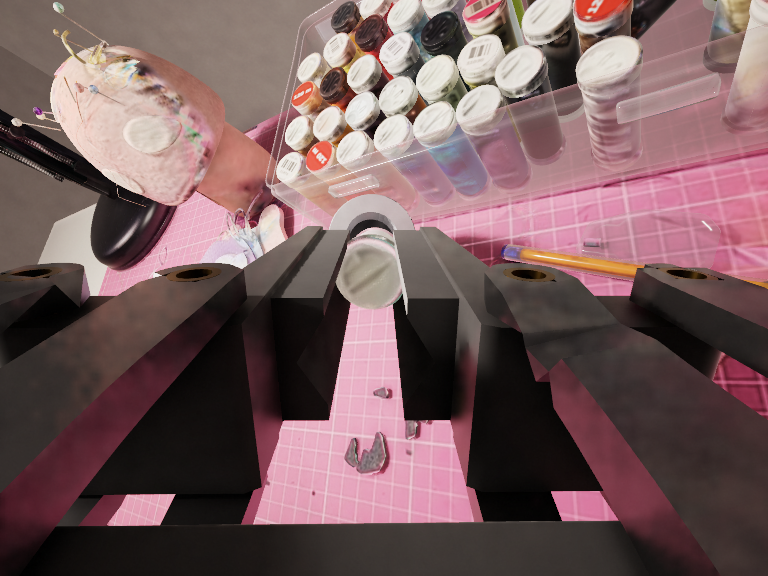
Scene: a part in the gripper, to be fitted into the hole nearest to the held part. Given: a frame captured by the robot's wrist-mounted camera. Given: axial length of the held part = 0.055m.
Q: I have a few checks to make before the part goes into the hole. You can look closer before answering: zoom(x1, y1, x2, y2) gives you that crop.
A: zoom(310, 160, 460, 310)
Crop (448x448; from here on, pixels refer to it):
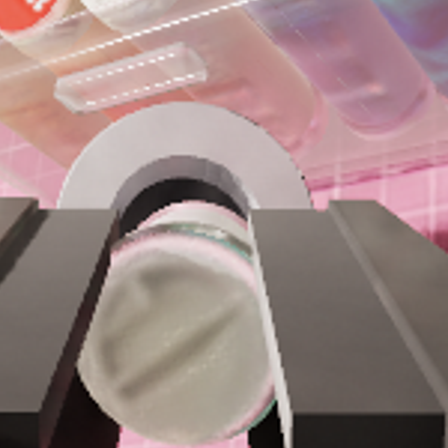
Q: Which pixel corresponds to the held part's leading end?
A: (197, 275)
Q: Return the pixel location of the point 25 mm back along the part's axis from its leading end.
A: (190, 291)
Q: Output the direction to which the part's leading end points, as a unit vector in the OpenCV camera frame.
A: [0.01, -0.16, 0.99]
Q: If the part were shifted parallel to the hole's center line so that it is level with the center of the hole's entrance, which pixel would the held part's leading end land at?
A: (197, 276)
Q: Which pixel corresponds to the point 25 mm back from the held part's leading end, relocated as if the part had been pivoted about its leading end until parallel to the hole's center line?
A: (201, 266)
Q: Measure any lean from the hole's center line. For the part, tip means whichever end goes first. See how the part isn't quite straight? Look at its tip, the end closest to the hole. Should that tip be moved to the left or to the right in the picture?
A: Left
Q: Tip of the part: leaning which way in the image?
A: Right
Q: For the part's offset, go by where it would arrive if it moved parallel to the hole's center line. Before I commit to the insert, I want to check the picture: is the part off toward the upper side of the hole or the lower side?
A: It's off toward the lower side in the picture.
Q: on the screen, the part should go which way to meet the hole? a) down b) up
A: b
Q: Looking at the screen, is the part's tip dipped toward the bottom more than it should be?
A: No
